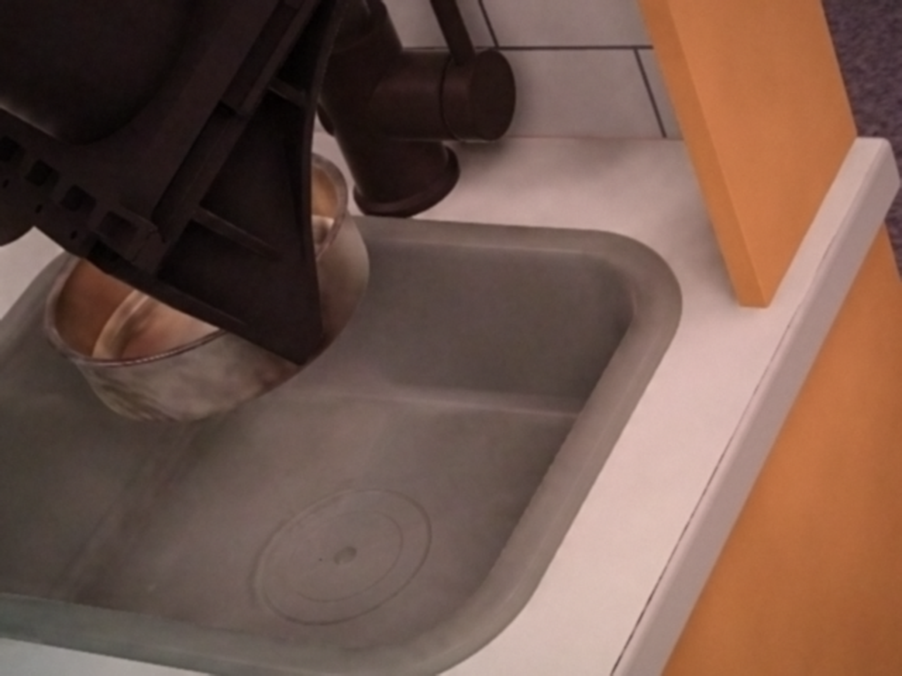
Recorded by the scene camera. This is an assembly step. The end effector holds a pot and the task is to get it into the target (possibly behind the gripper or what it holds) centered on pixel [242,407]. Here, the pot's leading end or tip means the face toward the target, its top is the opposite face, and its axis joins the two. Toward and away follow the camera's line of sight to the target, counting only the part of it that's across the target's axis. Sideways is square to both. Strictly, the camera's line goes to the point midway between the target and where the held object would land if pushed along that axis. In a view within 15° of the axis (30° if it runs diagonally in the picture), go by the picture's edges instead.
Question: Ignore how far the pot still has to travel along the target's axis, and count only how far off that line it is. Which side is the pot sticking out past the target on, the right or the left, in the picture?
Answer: right

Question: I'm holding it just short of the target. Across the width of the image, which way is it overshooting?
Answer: To the right.

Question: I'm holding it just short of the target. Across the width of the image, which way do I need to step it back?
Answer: To the left.

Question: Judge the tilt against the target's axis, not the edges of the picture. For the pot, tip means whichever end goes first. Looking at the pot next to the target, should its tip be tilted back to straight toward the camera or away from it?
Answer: Its tip should be tilted back away from the camera.

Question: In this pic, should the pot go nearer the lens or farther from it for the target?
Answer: Nearer

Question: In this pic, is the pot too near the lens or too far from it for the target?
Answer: Too far

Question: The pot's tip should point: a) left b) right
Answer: a
